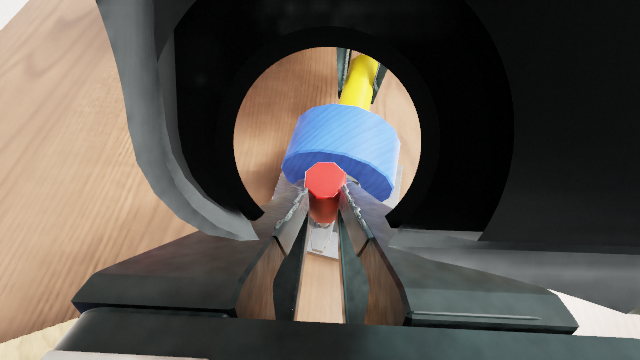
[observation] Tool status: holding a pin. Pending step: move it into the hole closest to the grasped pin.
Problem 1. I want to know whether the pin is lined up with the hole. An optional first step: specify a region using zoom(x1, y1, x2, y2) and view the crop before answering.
zoom(260, 180, 360, 280)
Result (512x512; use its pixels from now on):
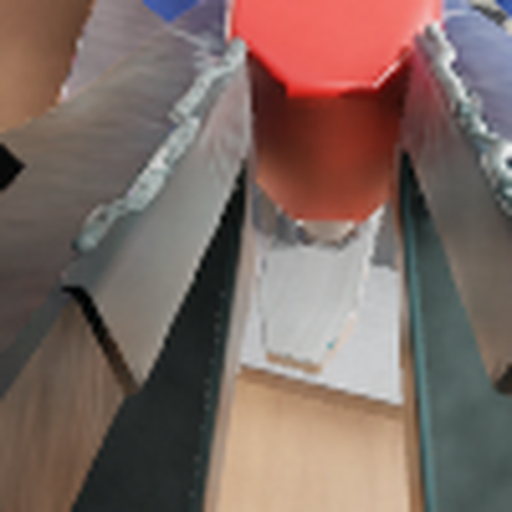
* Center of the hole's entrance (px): [328, 209]
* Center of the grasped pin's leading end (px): [327, 231]
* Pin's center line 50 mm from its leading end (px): [334, 36]
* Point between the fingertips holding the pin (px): [333, 56]
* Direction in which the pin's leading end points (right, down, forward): [0.00, 0.45, 0.89]
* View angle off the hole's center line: 17 deg
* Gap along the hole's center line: 1 mm
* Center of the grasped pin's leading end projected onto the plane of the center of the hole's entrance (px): [327, 233]
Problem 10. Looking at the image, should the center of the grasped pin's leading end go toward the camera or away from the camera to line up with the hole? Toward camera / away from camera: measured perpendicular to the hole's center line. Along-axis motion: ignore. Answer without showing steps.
Away
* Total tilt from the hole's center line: 1 deg
